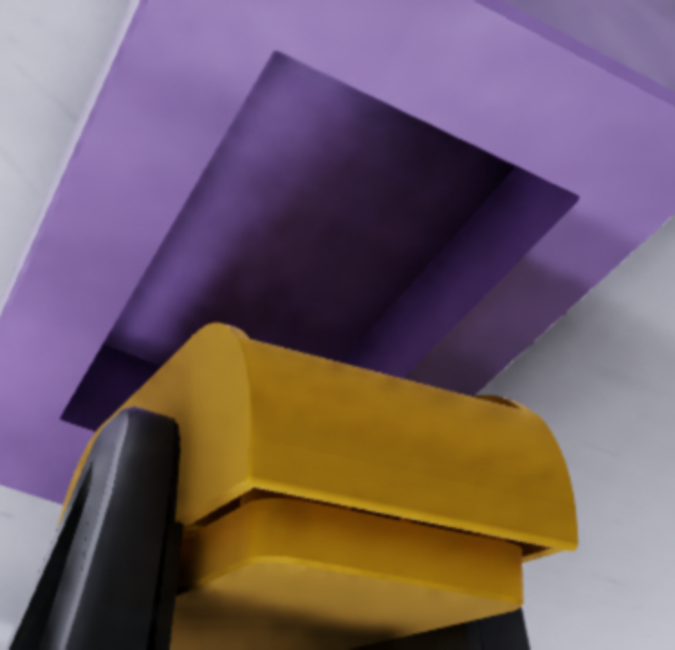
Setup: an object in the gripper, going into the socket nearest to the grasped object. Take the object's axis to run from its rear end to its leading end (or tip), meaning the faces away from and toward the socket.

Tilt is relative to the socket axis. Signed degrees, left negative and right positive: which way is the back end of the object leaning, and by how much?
+3°
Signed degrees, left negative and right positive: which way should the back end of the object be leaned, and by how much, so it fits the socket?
-3°
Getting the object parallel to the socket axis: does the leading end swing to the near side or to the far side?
Far side
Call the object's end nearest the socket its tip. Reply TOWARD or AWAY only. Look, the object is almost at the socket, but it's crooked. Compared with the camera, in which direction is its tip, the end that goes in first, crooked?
TOWARD
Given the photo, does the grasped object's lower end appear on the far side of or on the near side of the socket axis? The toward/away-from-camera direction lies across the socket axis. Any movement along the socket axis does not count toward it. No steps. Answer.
Far side
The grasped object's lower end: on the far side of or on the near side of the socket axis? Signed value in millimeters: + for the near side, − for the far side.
-7.0
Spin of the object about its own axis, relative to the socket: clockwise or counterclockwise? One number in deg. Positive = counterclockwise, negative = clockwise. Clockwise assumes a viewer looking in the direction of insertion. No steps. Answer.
-1
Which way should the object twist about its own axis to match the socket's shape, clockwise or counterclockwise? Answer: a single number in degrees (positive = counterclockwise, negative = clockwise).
1
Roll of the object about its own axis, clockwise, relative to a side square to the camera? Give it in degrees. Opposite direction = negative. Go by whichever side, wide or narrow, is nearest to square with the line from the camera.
24
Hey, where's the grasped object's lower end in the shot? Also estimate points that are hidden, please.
[274, 414]
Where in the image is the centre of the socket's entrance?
[281, 324]
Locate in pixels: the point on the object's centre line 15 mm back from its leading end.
[264, 544]
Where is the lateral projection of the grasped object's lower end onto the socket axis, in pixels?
[274, 375]
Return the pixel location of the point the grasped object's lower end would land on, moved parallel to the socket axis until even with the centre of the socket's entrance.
[280, 363]
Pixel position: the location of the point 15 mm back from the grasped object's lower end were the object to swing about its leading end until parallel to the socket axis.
[260, 528]
